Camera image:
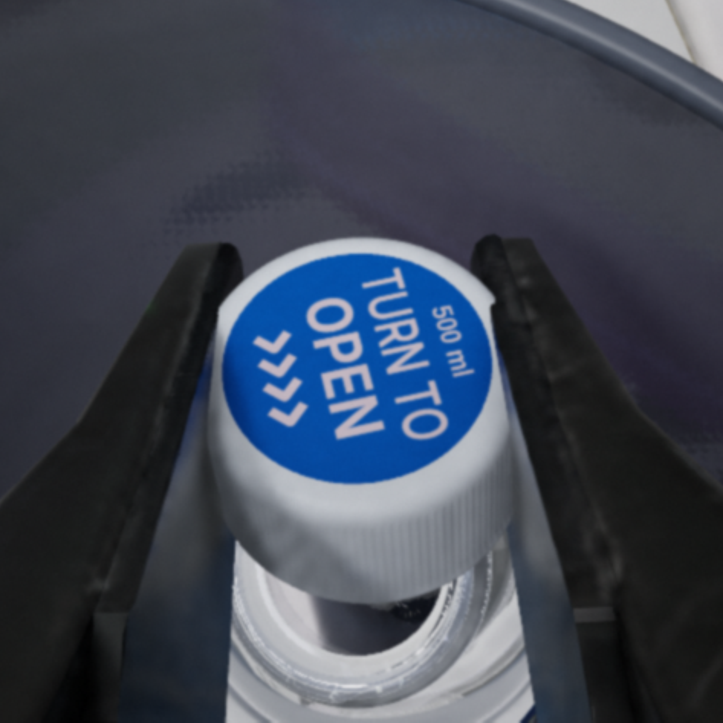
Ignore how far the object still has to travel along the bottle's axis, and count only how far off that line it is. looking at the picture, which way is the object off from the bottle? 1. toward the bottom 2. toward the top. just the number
2

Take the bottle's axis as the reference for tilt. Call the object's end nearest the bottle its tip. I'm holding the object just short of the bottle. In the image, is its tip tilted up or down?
Down

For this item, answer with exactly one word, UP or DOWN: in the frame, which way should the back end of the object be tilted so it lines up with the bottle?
DOWN

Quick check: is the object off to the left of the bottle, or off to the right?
It's off to the right.

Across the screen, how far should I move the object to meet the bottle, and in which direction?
3 mm to the left
